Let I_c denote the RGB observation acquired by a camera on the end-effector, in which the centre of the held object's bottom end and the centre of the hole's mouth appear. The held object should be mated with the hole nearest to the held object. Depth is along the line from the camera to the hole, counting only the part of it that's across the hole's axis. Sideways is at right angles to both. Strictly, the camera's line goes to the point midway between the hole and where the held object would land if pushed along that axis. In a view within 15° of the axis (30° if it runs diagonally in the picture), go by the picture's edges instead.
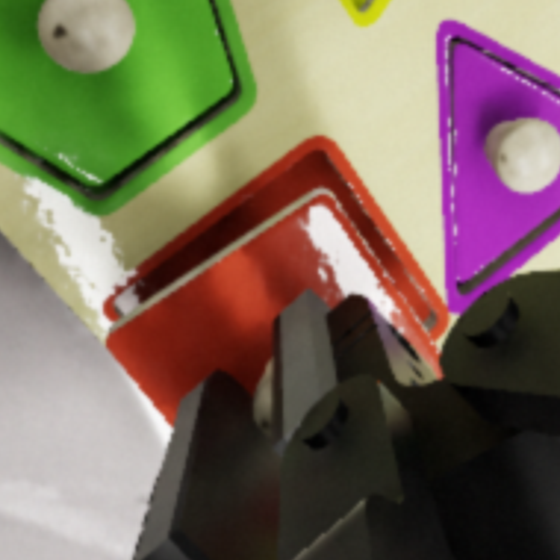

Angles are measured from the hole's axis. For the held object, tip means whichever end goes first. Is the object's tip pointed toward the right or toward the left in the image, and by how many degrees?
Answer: Toward the right, 9.6°
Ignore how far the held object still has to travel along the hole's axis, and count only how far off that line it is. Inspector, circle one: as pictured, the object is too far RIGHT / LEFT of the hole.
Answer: Left
